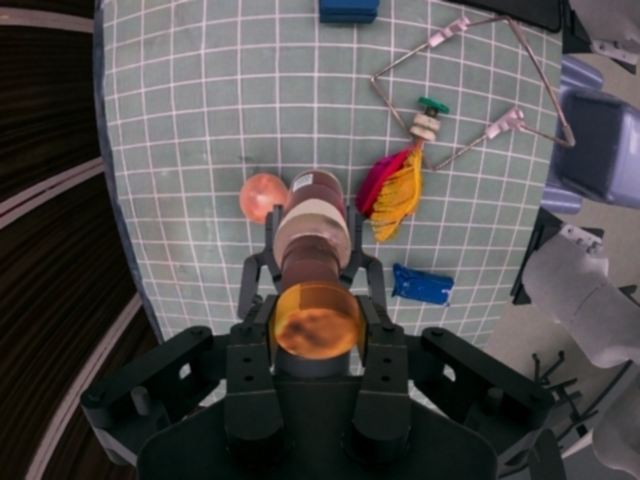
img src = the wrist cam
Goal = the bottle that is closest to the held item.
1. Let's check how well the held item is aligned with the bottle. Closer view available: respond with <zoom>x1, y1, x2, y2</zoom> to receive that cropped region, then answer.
<zoom>230, 160, 420, 350</zoom>
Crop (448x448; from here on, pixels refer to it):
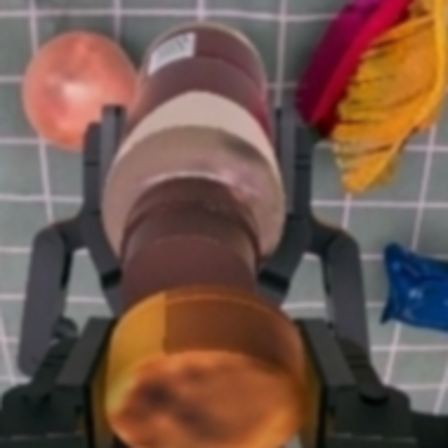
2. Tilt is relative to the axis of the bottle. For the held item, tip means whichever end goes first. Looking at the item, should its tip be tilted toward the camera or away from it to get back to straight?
away
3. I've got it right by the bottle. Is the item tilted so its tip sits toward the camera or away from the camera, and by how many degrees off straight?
Tip toward the camera, 7°
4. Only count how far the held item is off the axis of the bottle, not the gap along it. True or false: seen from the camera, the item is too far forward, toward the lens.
True
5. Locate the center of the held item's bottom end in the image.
(206, 354)
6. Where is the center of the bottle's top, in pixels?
(187, 293)
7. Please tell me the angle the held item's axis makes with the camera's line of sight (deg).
48°
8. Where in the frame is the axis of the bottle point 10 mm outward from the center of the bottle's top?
(186, 318)
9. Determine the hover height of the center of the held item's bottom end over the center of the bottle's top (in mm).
32.8 mm
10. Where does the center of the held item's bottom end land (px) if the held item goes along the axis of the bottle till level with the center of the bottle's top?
(207, 266)
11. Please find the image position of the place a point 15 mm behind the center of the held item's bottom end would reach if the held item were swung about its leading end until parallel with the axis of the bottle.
(205, 406)
